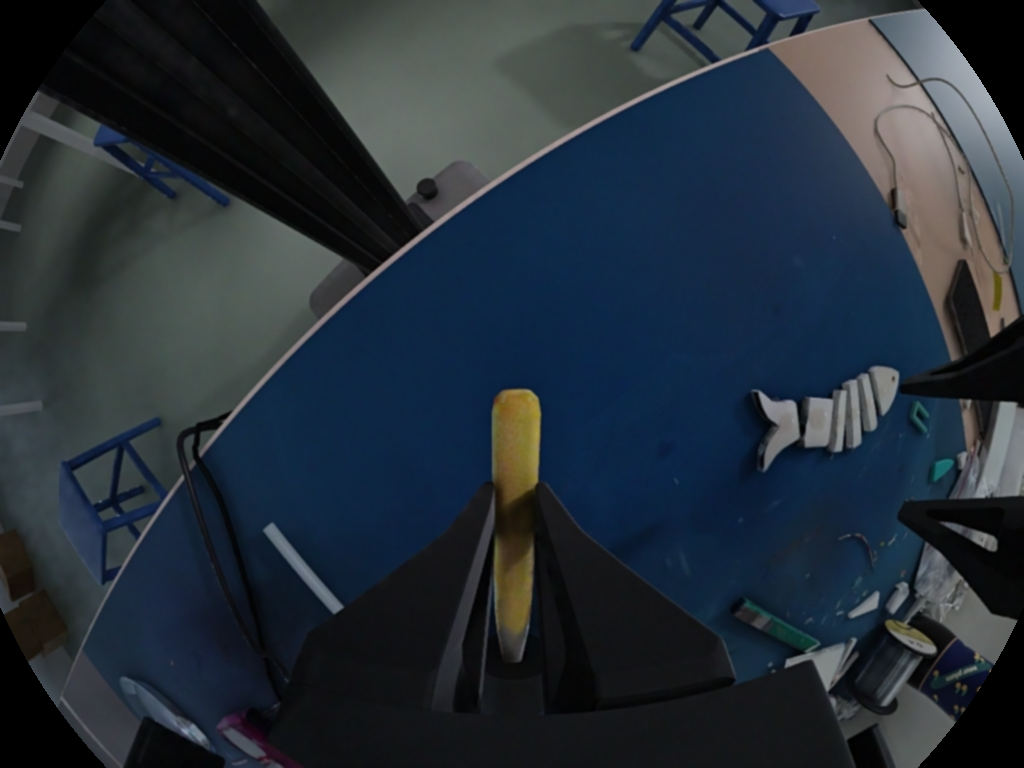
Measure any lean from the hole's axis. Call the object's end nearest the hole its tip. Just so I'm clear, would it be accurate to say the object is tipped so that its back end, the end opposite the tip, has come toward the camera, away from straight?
Yes
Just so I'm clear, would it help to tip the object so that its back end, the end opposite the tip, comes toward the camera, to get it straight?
No
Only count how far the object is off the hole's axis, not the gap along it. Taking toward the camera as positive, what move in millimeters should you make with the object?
-4.6 mm
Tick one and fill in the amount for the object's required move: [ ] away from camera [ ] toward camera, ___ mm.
Away from camera, 4.6 mm
